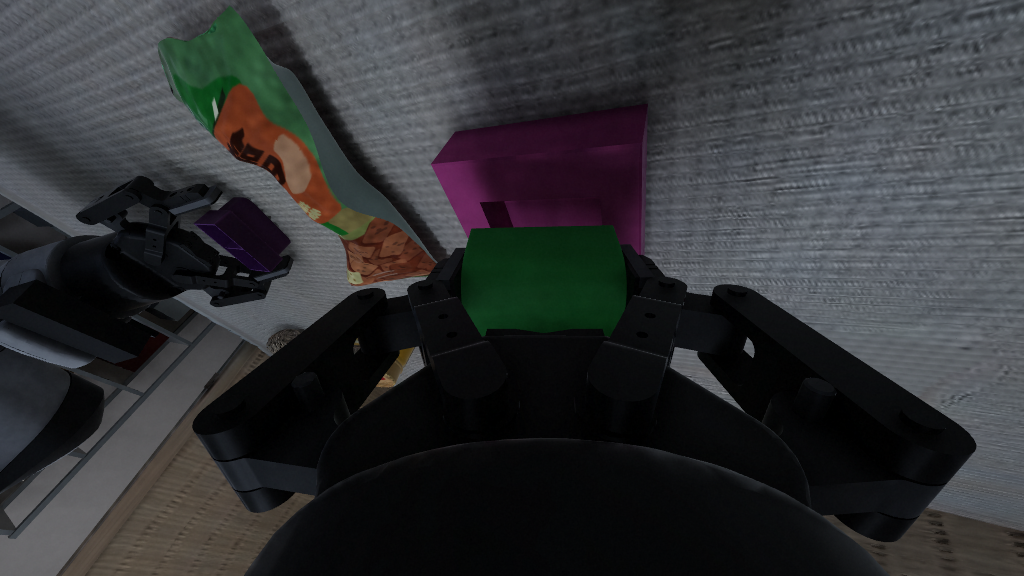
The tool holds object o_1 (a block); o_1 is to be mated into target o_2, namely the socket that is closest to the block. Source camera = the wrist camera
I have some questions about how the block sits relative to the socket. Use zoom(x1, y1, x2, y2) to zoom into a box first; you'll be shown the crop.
zoom(440, 70, 710, 340)
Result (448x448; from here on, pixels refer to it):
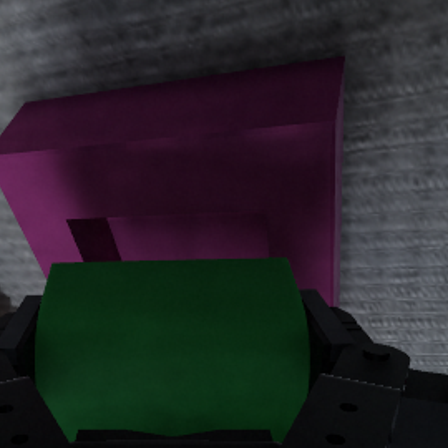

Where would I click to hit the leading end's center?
(167, 351)

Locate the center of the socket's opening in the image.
(178, 290)

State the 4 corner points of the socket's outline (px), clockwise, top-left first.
(65, 219), (264, 210), (279, 354), (118, 345)

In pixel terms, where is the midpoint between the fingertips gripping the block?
(167, 327)

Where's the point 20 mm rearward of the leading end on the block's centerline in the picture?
(168, 397)

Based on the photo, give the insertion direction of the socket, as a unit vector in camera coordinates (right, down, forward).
[0.29, -0.78, 0.55]

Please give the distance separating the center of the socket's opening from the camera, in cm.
19.8 cm

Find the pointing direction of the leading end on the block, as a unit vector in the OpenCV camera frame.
[0.05, -0.65, 0.76]

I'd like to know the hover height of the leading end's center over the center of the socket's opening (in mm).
33.8 mm

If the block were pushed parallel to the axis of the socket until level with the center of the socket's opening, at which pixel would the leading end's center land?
(192, 274)

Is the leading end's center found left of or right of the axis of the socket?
Right

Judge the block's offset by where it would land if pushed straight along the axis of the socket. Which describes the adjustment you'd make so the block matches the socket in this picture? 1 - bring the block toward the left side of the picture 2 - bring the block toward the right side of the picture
1

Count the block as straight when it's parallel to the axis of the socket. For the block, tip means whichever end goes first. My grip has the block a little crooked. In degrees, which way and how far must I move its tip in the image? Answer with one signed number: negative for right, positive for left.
-12°

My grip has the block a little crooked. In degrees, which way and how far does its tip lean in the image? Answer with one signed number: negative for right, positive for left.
12°

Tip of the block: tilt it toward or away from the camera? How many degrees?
Toward, 16°

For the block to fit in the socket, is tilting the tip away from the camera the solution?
No

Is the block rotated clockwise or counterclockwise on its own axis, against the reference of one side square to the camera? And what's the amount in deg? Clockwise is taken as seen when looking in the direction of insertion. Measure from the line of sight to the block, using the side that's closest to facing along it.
Clockwise, 1°

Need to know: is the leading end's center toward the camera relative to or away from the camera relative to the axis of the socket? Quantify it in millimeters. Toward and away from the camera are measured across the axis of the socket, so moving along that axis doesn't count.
Toward, 9.9 mm

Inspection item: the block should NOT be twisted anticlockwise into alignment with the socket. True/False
False

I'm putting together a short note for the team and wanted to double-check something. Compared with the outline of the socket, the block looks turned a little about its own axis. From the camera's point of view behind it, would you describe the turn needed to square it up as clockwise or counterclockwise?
Counterclockwise
